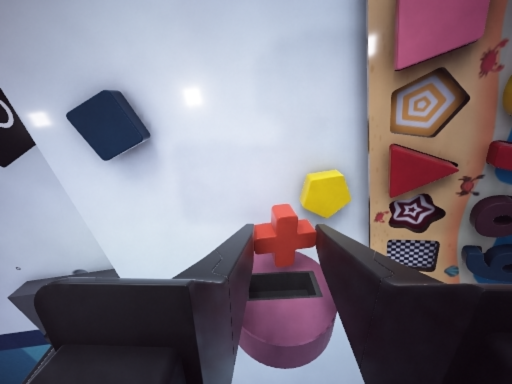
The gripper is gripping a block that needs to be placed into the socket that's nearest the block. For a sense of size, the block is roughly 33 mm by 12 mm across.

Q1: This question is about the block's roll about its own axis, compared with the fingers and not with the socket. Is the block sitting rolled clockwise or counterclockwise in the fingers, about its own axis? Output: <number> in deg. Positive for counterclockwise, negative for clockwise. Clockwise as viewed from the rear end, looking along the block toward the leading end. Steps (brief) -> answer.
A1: Across its leading end, its midline runs from (272, 260) to (290, 257)
Square in the fingers, that would run from (272, 258) to (290, 259)
So it's rolled about 12° counterclockwise
Answer: 12
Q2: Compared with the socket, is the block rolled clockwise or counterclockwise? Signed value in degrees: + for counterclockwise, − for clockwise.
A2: 7
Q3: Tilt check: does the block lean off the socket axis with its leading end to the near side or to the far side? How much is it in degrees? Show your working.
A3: Leading end at (281, 259)
30 mm back along its center line: (284, 214)
If it were straight, that would be at (283, 214)
The difference has a component of 0.5 px to the near side
At about 1.05 px/mm, that's 0.5 / 1.05 = 0.5 mm
Its rear end leans asin(0.5 / 30) = 1° that way, so its leading end points to the far side
Answer: 1° to the far side
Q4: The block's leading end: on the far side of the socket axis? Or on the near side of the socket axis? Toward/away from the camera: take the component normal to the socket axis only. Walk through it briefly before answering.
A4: Leading end at (281, 259), socket at (280, 284)
Gap along the axis ≈ 10.7 mm
Pushed straight in, it lands at (281, 272)
Its miss has a component of 11.9 px to the far side
Scale that way ≈ 1.41 px/mm
Offset = 11.9 / 1.41 = 8.4 mm
Answer: far side
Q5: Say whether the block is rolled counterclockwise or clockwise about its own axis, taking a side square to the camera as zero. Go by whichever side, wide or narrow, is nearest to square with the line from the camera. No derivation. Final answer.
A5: counterclockwise
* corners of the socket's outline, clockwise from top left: (247, 275), (308, 272), (316, 295), (247, 298)
